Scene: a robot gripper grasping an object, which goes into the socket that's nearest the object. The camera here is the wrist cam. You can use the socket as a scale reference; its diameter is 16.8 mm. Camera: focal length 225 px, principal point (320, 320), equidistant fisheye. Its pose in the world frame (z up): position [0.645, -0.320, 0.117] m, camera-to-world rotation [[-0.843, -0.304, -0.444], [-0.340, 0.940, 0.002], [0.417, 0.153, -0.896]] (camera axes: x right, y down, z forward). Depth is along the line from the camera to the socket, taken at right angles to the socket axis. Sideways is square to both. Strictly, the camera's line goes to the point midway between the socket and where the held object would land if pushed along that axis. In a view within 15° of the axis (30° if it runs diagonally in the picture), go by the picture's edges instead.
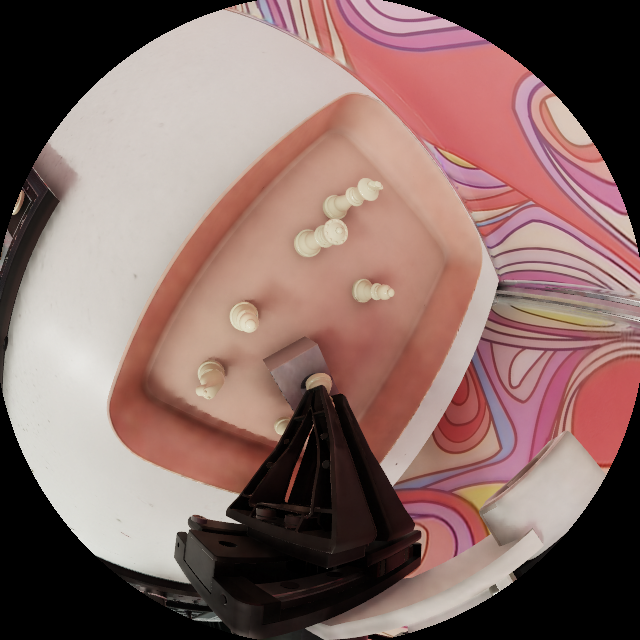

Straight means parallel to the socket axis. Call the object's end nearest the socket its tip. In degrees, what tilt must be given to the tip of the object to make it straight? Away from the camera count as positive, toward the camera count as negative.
+9°
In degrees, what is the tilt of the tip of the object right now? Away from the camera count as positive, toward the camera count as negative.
-9°
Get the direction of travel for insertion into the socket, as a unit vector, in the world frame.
[0.00, 0.00, -1.00]
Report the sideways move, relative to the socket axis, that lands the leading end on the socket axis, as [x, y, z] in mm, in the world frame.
[-1.2, 4.6, 0.0]
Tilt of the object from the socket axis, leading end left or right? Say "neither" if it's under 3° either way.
right
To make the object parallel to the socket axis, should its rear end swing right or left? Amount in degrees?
20° right
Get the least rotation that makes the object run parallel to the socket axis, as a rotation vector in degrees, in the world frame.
[22, -3, 0]
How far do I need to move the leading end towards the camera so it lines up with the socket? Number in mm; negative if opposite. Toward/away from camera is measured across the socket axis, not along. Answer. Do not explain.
-3
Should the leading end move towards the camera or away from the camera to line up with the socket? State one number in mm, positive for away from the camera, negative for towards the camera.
+3
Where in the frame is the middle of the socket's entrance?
(313, 385)
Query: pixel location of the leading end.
(318, 382)
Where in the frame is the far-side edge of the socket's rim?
(321, 393)
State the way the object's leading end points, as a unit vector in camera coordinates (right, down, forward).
[-0.22, -0.48, 0.85]
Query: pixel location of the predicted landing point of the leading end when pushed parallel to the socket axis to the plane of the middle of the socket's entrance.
(314, 378)
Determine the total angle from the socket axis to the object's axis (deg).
22
